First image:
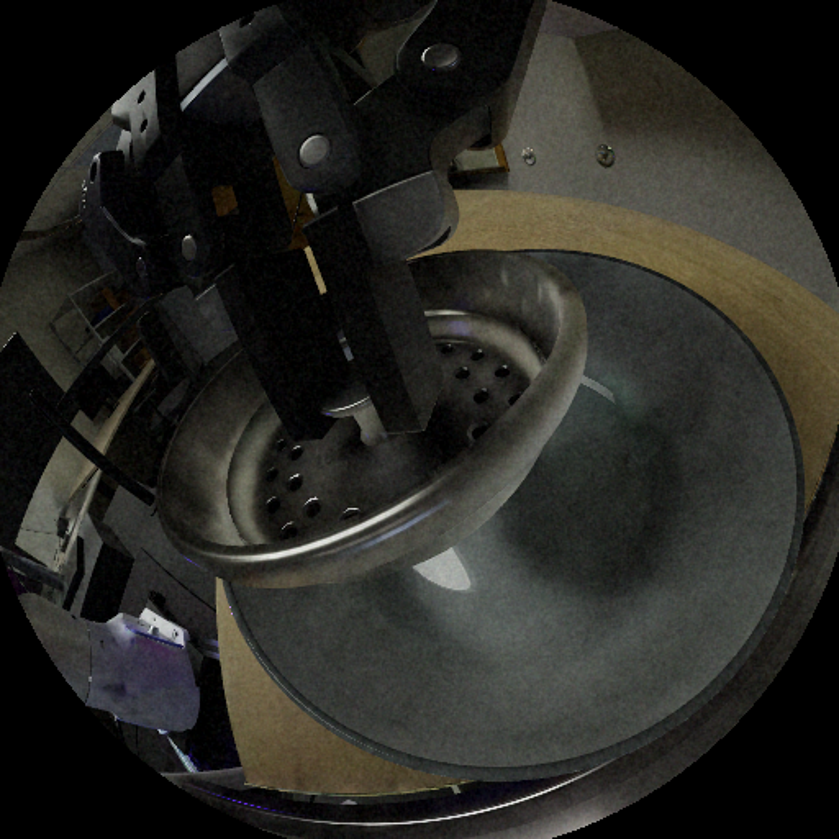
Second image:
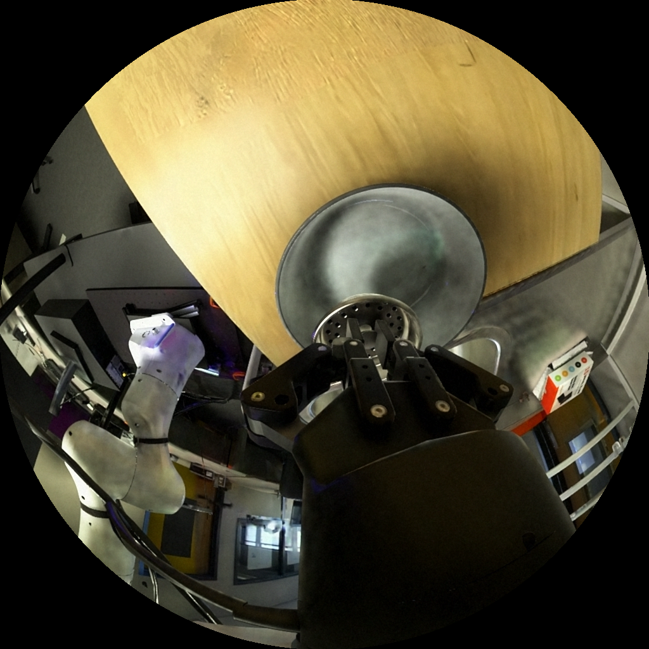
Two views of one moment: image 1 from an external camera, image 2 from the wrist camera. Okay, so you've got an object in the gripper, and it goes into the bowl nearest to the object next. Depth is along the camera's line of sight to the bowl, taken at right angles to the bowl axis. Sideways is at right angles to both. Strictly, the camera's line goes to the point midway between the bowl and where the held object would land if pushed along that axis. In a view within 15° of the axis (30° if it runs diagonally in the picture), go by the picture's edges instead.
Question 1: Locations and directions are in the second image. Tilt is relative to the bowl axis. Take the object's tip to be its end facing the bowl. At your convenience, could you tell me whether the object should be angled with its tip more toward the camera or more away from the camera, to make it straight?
Toward
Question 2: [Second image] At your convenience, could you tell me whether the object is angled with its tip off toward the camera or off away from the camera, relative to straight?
Away
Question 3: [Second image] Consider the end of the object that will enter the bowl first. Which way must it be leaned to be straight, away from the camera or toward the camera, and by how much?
Toward the camera, 5°
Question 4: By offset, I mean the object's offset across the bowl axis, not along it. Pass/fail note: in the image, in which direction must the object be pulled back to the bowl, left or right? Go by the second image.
Right
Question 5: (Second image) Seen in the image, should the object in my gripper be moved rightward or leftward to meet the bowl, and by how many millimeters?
Rightward, 28 mm
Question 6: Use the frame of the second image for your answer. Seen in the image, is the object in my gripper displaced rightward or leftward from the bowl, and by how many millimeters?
Leftward, 28 mm
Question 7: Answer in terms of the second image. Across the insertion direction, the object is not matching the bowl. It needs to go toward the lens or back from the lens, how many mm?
Toward the lens, 12 mm.
